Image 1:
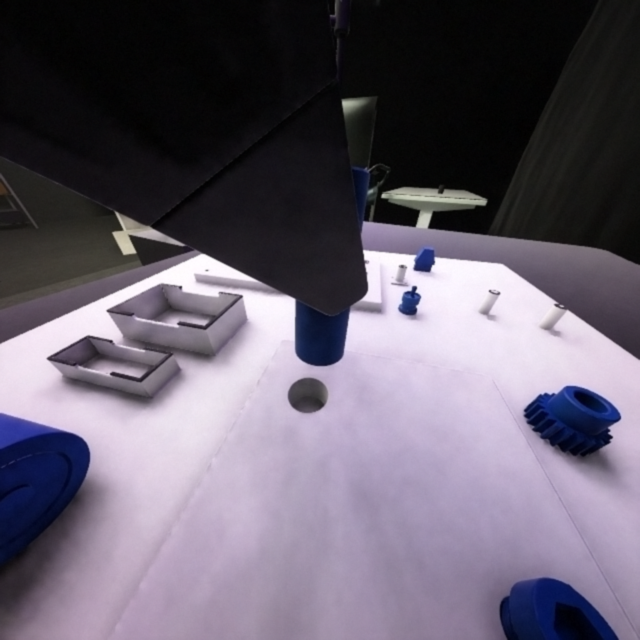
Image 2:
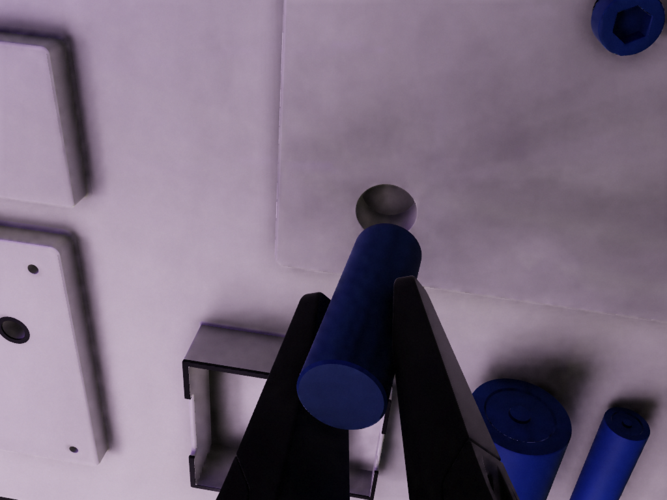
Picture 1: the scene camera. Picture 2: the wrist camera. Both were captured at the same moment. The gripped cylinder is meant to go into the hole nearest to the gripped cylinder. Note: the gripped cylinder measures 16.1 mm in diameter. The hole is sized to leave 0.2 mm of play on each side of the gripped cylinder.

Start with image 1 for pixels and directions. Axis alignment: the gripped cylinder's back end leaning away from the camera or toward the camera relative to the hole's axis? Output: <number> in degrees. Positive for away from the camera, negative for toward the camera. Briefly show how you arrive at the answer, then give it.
If it were straight, the gripped cylinder would be seen about 46° from end-on
It's seen about 52° from end-on
Its back end leans 52 - 46 = 6° away from the camera, so its leading end points toward the camera
Answer: 6
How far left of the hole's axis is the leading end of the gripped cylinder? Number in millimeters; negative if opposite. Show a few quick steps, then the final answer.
Leading end at (319,350), hole at (308,393)
Gap along the axis ≈ 27.4 mm
Pushed straight in, it lands at (317,399)
Its miss has a component of 9.3 px right
Scale that way ≈ 2.41 px/mm
Offset = 9.3 / 2.41 = 3.9 mm
Answer: -3.9
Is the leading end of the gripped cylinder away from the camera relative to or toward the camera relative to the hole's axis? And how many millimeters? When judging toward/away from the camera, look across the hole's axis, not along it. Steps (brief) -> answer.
Image 1: leading end at (319,350), hole at (308,393)
Image 2: leading end at (387,252), hole at (386,212)
Let g be the gap along the axis, d the offset away from image 1's camera, and s the offset to the right in image 1
s ≈ 3.8 mm
In image 1 it looks 13.5 mm out along the axis: 0.58 g + 0.82 d - 0.03 s = 13.5
In image 2 it looks 1.7 mm across the axis (right is positive): -0.97 d - 0.23 s = 1.7
Solving: g = 27.2 mm, d = -2.7 mm
Answer: toward, 2.7 mm
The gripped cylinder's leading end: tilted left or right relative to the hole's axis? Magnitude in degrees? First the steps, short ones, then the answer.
Leading end at (319,350)
10 mm back along its center line: (321,325)
If it were straight, that would be at (320,326)
The difference has a component of 0.9 px right
At about 3.25 px/mm, that's 0.9 / 3.25 = 0.3 mm
Its back end leans asin(0.3 / 10) = 2° that way, so its leading end points left
Answer: left, 2 deg
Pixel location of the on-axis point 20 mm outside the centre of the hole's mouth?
(308,360)
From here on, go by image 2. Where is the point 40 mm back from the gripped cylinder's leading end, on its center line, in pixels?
(352,362)
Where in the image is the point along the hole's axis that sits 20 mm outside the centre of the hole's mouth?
(380,250)
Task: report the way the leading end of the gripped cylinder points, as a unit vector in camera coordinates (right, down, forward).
[0.24, -0.51, 0.83]
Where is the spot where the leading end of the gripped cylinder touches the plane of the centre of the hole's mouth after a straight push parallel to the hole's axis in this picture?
(394,199)
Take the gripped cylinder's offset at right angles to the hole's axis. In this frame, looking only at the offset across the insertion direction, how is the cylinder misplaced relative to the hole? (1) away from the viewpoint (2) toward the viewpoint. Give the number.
2
